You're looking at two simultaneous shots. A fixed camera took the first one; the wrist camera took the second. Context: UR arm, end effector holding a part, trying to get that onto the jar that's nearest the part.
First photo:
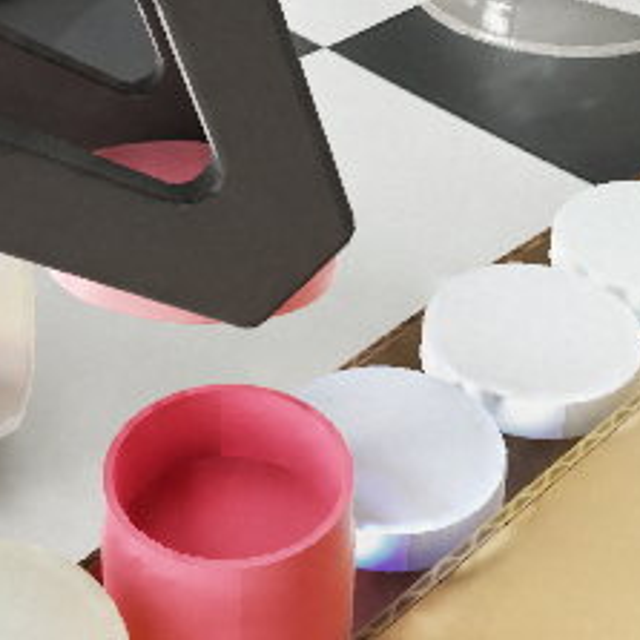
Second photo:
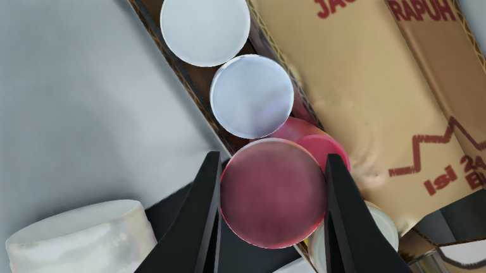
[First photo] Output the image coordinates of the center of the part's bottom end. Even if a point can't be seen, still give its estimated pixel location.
[191, 264]

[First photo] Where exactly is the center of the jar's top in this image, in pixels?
[228, 468]

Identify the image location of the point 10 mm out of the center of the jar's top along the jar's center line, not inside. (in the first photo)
[228, 391]

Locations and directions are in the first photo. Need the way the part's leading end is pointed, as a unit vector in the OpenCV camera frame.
[-0.07, 0.98, 0.21]

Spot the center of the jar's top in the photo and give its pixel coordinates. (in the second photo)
[313, 172]

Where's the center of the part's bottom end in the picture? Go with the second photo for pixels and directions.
[272, 189]

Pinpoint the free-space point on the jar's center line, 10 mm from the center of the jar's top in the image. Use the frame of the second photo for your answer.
[323, 181]

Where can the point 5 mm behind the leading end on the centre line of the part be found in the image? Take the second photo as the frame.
[272, 193]

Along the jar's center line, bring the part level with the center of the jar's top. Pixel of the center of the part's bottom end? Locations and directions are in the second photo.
[262, 177]

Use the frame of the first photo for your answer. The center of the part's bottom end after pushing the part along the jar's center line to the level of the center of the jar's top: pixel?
[193, 361]

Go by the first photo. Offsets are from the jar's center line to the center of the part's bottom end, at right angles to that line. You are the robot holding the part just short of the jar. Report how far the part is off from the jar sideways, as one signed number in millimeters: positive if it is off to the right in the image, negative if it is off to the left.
-3.6 mm

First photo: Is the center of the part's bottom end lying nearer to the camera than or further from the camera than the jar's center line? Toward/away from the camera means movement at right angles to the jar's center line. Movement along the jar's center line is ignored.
Further

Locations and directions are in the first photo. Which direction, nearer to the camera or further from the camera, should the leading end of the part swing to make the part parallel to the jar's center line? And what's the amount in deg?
15 deg further

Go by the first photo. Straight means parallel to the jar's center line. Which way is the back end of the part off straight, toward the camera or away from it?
Away from the camera, by 15°.

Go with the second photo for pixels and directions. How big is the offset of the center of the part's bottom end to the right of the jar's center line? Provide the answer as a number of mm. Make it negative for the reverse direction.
-16.5

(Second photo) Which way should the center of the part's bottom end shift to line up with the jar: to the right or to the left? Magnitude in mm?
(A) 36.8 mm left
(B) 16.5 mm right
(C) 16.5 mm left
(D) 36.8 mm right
B
